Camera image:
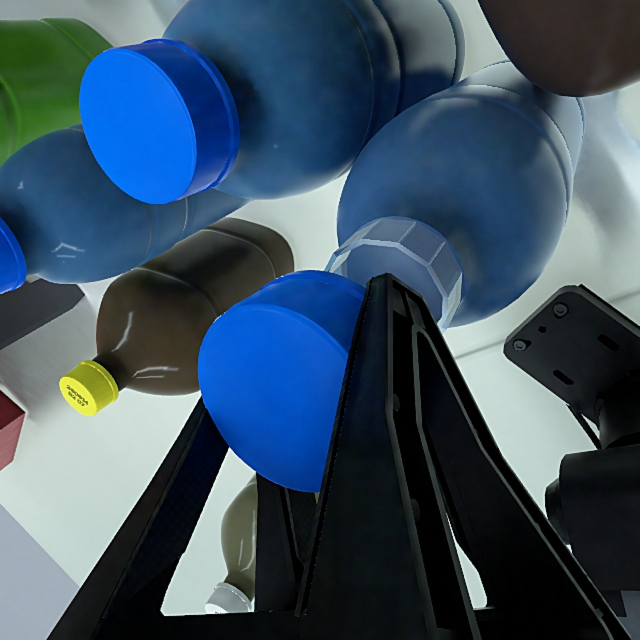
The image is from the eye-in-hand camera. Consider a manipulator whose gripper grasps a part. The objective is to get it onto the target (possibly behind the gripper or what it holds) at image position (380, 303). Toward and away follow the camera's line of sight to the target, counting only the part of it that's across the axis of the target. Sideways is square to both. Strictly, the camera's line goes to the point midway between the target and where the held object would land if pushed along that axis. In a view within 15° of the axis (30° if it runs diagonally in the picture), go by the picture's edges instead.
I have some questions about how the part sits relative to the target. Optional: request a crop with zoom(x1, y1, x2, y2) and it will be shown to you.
zoom(130, 120, 520, 510)
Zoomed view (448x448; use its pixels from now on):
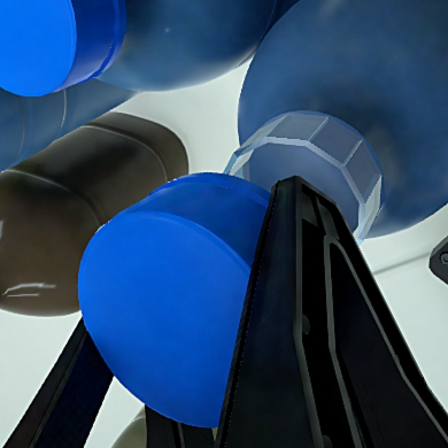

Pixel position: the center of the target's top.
[288, 210]

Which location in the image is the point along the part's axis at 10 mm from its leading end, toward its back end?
[196, 303]

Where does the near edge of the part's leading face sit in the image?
[283, 202]

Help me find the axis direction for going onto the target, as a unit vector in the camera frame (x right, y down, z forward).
[0.44, -0.48, 0.76]

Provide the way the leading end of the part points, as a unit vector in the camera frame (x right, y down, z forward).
[0.48, -0.34, 0.81]

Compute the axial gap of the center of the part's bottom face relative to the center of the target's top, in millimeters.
29.7

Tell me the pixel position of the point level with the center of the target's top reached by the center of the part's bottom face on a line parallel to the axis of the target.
[277, 210]

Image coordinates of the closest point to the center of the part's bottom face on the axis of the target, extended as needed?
[234, 280]

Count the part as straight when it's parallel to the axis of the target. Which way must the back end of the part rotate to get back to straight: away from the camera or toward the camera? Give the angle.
Away from the camera, 6°

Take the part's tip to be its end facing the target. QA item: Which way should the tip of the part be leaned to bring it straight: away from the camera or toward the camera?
The tip should be leaned 6° toward the camera.

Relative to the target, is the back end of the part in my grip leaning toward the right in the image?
No

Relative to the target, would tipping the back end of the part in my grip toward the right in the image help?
Yes

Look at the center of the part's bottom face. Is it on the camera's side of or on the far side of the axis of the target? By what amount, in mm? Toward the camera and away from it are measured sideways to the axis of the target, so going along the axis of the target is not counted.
1.9 mm to the far side

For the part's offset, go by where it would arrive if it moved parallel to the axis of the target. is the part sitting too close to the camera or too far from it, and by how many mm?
too far from the camera, 1.9 mm
